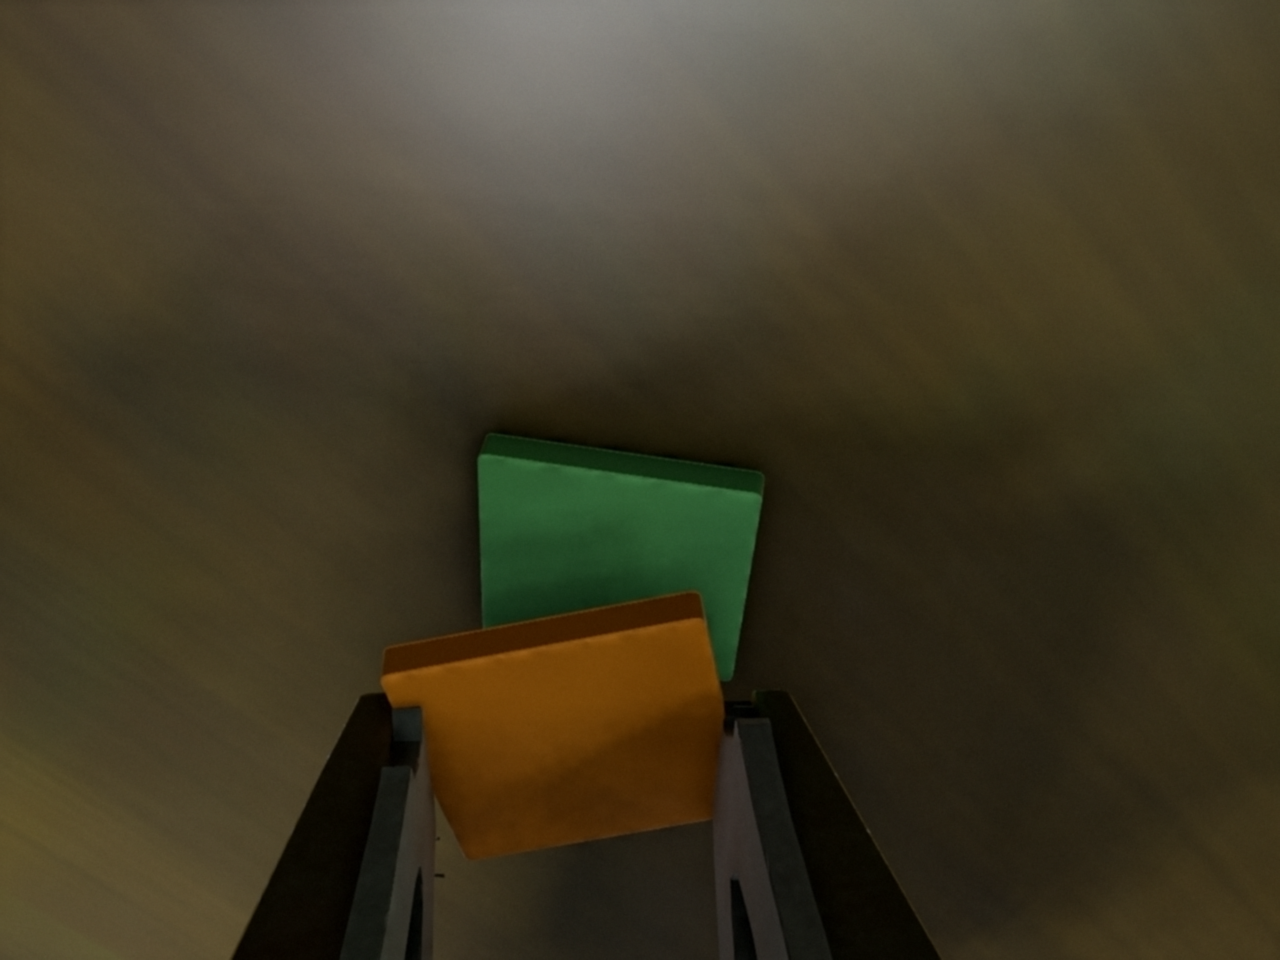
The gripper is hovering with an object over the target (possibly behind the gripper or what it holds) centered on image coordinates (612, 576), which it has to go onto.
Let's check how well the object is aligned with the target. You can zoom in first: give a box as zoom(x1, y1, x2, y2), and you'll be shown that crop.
zoom(240, 310, 890, 960)
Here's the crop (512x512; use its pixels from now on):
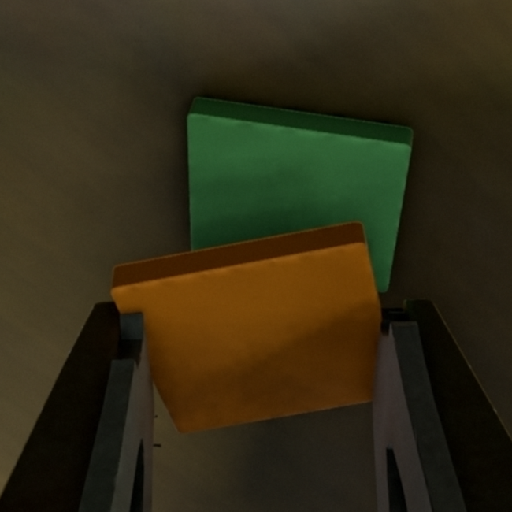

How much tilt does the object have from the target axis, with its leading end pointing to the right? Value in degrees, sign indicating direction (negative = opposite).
-12

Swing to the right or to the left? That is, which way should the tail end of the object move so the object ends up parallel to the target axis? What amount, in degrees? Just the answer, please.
12 degrees left

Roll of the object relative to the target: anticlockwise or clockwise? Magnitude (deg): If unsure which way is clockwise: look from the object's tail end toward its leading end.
14 degrees anticlockwise

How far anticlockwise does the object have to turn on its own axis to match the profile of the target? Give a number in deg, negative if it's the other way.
-14

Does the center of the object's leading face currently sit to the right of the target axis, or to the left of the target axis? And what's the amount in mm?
0.4 mm left

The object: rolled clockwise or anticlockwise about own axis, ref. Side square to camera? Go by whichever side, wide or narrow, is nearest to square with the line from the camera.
Anticlockwise

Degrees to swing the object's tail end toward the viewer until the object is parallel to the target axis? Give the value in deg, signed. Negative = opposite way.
-4

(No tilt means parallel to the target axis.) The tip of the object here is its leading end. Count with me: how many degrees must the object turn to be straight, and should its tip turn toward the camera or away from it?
4 degrees, toward the camera.

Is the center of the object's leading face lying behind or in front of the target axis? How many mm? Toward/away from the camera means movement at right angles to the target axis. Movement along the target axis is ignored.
0.1 mm in front

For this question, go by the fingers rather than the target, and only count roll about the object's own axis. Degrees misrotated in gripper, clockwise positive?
-13°

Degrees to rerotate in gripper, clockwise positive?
+13°
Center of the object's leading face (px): (262, 322)
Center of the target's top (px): (293, 209)
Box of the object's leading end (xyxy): [111, 218, 395, 410]
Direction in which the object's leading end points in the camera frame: [-0.08, -0.64, 0.76]
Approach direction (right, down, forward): [0.15, -0.65, 0.74]
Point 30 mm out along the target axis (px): (240, 435)
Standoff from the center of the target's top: 16.7 mm
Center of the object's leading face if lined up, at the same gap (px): (266, 323)
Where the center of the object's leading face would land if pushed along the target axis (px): (289, 208)
